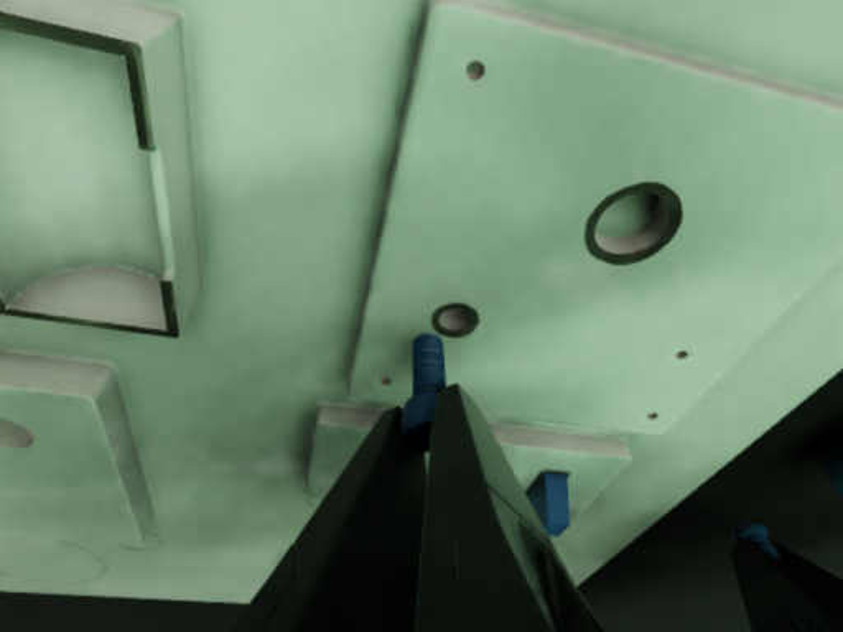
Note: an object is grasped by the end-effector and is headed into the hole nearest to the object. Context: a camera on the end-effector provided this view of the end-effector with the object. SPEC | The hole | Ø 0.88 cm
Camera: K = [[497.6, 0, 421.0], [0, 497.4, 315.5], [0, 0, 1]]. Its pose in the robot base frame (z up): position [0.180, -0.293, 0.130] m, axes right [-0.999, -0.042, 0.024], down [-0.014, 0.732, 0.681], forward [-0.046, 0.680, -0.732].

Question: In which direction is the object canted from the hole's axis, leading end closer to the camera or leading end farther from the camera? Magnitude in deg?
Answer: closer, 1 deg
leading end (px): (427, 343)
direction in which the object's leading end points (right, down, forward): [-0.02, -0.69, 0.72]

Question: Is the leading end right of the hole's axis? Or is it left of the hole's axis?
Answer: left

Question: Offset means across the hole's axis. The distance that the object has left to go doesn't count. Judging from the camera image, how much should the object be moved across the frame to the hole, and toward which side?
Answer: 7.6 mm toward the right

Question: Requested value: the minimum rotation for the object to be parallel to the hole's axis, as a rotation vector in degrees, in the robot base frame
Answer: [1, 0, 0]

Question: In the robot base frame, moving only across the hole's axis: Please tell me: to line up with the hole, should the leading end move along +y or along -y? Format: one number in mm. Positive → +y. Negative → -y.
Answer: -0.7
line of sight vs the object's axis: 47 deg
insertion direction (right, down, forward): [-0.02, -0.68, 0.73]
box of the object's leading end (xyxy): [412, 333, 443, 354]

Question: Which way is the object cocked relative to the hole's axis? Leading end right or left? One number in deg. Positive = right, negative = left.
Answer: 0
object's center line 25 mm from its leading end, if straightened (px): (431, 425)
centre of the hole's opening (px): (455, 320)
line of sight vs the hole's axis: 44 deg
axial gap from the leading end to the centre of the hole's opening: 8.1 mm
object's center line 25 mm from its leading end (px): (430, 426)

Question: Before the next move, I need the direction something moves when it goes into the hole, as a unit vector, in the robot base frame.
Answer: [0.00, 0.00, -1.00]
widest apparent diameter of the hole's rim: 33 px
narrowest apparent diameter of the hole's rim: 24 px

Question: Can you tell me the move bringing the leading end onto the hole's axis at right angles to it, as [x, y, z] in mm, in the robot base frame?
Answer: [-7.6, -0.7, 0.0]
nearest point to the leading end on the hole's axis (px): (457, 342)
